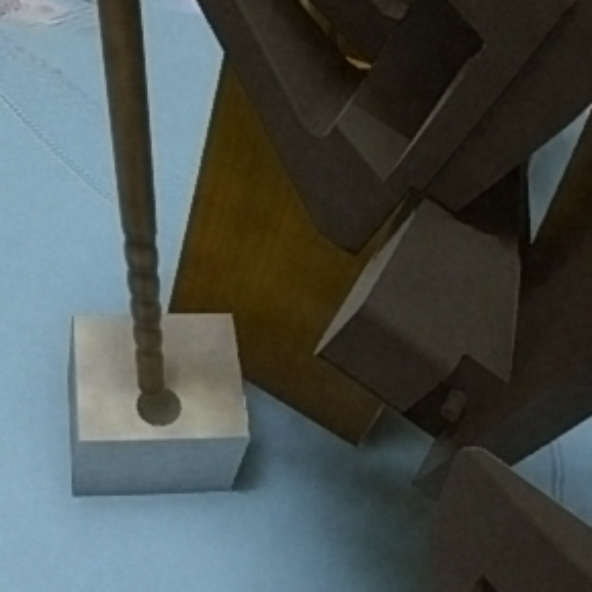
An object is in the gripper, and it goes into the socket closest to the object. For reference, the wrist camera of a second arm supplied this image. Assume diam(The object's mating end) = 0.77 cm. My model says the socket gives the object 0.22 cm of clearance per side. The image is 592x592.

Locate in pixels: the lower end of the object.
(151, 384)
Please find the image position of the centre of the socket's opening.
(158, 406)
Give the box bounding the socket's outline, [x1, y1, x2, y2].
[136, 386, 181, 426]
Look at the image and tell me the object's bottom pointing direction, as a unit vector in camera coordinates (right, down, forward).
[0.11, 0.61, 0.78]
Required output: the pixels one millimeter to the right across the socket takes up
3.7
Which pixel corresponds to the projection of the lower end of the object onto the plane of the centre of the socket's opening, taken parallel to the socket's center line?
(151, 387)
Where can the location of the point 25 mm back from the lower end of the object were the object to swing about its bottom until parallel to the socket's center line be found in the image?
(161, 334)
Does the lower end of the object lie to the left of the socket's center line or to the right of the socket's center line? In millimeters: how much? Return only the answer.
3 mm left
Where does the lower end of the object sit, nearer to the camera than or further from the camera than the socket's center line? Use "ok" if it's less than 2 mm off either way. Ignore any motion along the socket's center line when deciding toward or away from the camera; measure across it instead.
further
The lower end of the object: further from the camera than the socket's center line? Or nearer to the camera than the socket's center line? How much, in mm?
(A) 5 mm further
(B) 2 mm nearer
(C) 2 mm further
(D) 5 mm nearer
A
